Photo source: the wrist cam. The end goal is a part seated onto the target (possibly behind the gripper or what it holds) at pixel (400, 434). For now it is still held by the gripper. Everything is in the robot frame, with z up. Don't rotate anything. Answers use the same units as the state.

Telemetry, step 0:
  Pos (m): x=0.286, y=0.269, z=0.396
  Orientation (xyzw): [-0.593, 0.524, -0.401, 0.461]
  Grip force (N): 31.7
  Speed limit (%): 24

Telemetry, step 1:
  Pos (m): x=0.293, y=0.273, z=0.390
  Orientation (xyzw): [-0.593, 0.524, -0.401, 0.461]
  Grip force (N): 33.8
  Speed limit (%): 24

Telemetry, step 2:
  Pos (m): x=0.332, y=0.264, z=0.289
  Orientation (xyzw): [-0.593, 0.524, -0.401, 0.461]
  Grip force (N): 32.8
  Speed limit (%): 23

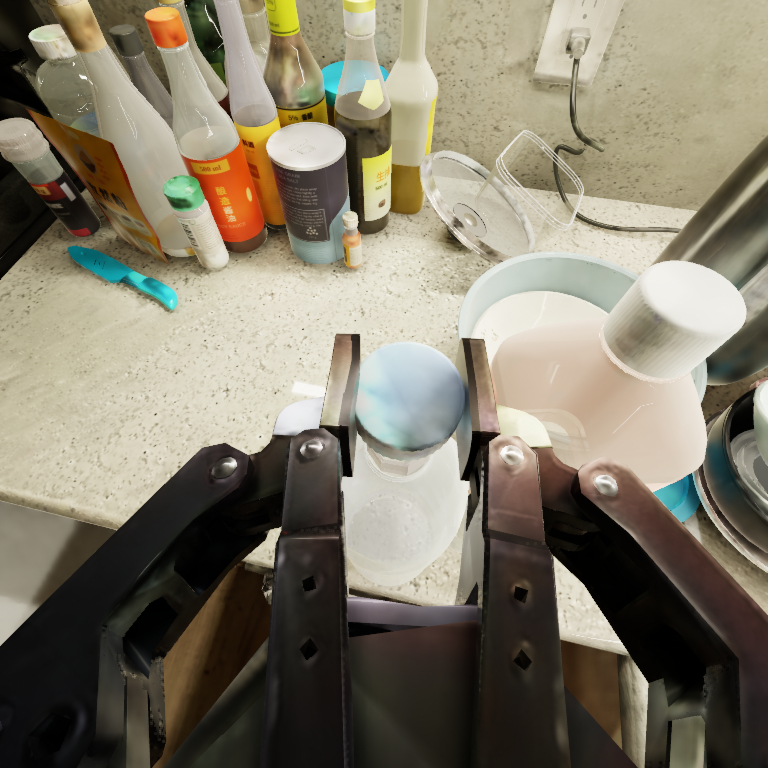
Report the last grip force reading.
32.8 N
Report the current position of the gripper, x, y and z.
x=0.332, y=0.264, z=0.289
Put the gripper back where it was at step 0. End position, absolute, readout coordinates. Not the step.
x=0.286, y=0.269, z=0.396
